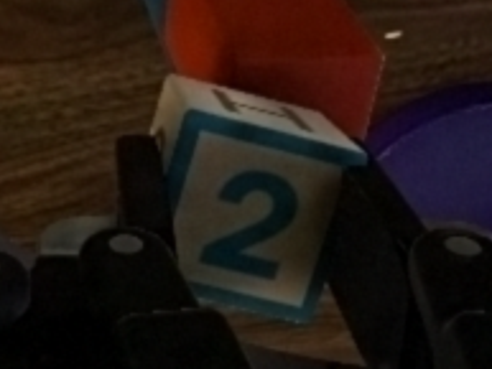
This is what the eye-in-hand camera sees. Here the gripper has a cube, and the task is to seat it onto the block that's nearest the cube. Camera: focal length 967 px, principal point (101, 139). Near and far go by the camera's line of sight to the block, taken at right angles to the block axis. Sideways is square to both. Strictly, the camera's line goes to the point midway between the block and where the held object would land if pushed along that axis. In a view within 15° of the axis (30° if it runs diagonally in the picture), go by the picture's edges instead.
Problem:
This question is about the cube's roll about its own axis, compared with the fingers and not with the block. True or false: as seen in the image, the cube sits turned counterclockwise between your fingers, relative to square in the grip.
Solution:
False

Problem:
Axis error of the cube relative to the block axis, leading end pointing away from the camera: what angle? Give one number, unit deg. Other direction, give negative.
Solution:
22

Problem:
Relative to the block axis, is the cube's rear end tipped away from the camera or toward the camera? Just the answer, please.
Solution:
Toward

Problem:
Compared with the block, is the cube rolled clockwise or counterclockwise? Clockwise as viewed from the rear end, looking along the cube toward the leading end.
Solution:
Clockwise

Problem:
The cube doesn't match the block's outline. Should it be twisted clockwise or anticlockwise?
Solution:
anticlockwise
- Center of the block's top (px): (300, 122)
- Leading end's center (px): (221, 167)
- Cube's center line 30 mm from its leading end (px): (250, 220)
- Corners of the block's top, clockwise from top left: (236, 60), (388, 55), (357, 178), (217, 185)
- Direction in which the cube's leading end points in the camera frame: [-0.04, -0.25, 0.97]
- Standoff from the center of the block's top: 8 mm
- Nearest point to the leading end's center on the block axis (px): (312, 146)
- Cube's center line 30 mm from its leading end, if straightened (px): (264, 278)
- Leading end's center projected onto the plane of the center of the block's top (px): (211, 143)
